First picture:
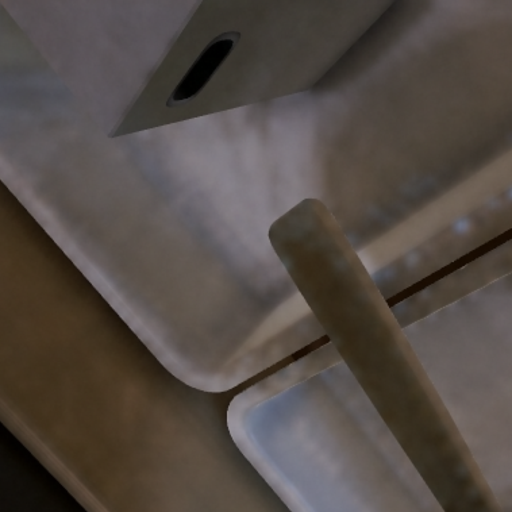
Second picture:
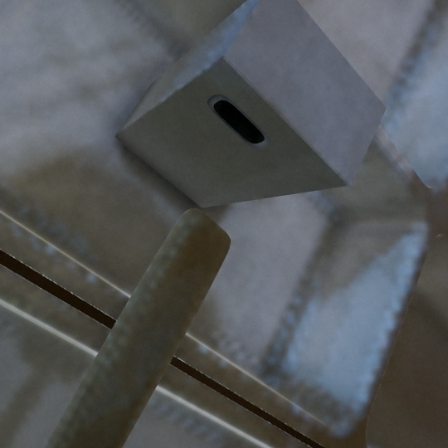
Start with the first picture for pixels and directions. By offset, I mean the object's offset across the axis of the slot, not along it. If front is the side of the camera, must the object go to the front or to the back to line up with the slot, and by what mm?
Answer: To the back, 9 mm.

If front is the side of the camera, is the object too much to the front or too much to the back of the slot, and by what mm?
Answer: Too much to the front, 9 mm.

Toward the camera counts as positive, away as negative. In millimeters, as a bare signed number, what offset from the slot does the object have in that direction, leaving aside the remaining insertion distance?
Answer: 9

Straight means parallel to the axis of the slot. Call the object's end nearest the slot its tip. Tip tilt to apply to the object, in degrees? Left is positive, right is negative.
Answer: +5°

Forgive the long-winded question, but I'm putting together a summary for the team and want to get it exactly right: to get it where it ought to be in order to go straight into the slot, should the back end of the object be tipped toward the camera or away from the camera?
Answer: Away

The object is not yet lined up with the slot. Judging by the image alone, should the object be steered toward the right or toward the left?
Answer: Toward the right
